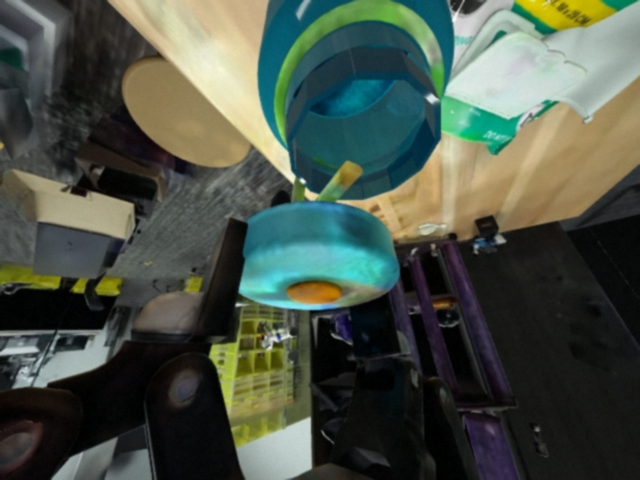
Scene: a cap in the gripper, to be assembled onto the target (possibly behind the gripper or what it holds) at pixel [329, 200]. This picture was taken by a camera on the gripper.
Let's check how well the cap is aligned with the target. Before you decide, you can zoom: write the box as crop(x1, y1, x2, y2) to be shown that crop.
crop(170, 90, 450, 370)
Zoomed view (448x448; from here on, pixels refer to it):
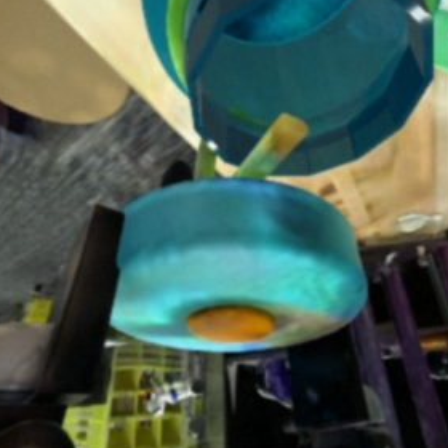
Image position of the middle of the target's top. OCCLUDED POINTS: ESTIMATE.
(255, 176)
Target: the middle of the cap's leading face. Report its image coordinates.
(230, 260)
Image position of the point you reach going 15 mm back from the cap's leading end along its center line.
(231, 310)
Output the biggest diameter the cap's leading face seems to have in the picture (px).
251
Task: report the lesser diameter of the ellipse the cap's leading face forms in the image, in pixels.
134
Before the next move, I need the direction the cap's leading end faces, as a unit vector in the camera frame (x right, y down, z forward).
[-0.03, -0.83, 0.56]
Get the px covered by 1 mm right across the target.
3.1
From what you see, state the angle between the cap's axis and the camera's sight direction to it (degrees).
59
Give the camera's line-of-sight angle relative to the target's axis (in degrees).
53
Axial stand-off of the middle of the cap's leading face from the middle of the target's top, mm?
28.6 mm
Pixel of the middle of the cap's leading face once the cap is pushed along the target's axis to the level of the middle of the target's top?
(228, 179)
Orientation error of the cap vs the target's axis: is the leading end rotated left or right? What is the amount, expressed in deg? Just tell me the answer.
0°
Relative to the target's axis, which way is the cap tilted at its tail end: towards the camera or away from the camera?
Towards
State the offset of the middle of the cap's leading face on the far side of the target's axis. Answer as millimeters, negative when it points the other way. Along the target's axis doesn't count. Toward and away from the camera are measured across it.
1.0
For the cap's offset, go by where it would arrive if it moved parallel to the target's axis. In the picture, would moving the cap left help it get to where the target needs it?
No
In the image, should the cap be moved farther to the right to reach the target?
Yes
